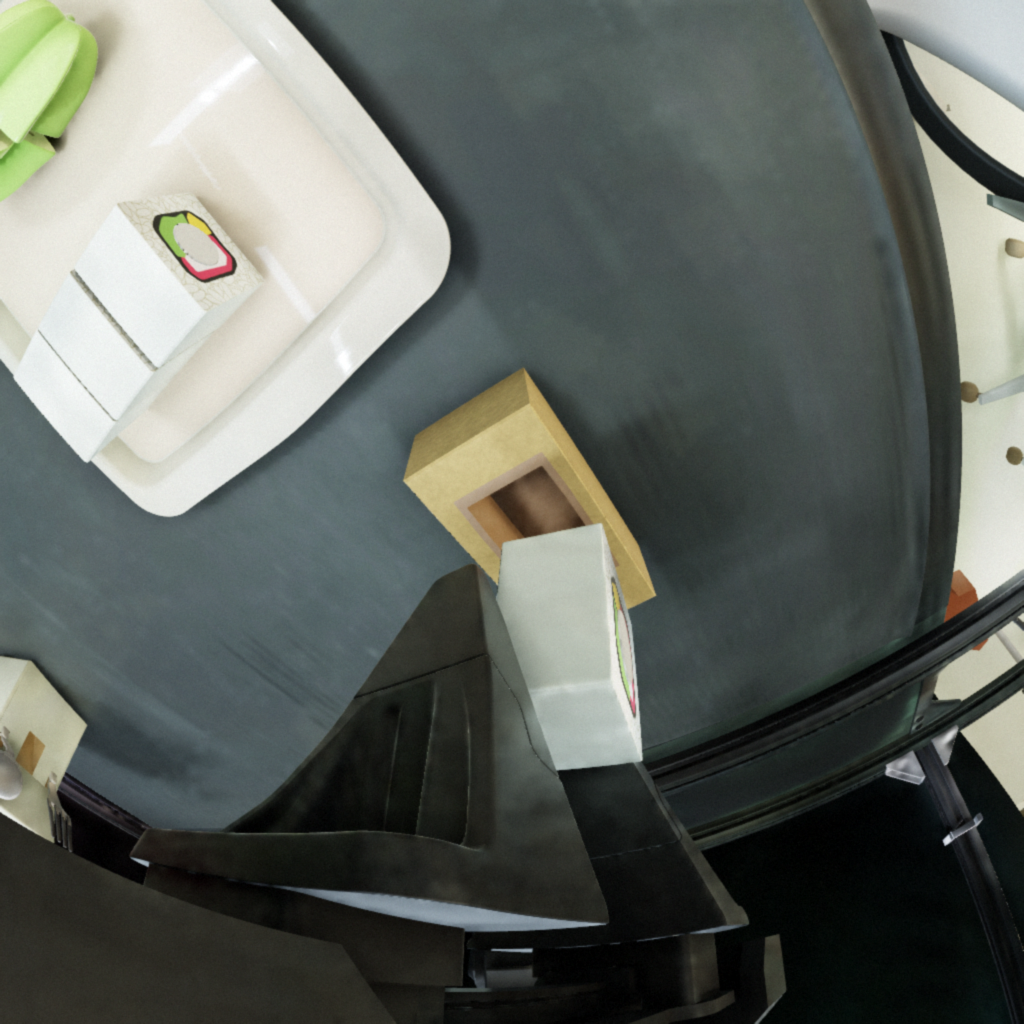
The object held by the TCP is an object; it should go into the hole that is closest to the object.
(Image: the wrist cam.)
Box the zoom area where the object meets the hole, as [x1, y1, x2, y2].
[210, 310, 820, 920]
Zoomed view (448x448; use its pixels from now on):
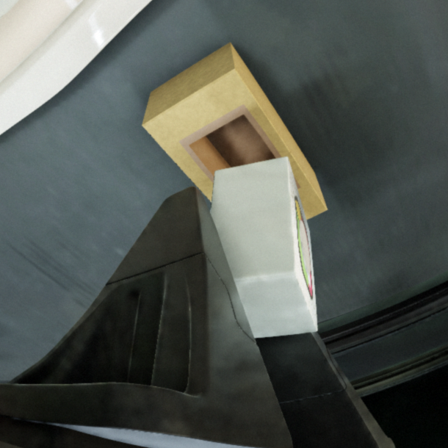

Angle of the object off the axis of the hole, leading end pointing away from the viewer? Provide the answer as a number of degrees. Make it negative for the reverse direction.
-6

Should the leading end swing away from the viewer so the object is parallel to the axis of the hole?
Yes

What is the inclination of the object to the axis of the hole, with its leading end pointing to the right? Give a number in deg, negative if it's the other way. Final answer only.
+7

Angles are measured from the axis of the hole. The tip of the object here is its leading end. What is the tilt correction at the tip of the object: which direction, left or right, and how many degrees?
Left, 7°

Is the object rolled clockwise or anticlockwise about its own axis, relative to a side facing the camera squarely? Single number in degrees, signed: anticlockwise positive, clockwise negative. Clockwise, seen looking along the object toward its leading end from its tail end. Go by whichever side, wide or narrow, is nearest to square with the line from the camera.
+13

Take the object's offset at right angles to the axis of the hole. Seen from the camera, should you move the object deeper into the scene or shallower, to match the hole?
Deeper

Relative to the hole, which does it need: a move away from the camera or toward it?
away

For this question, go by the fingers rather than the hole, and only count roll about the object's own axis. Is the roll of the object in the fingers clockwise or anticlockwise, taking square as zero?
Clockwise

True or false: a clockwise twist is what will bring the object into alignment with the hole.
False

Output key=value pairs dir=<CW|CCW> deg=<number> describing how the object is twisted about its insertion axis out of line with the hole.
dir=CW deg=14

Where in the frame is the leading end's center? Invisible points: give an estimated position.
(266, 203)

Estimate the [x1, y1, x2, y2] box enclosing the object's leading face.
[214, 154, 309, 240]

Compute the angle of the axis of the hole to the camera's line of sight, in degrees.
38

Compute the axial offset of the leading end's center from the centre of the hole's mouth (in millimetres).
33.6

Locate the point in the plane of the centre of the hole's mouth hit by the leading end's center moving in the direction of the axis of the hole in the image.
(255, 143)
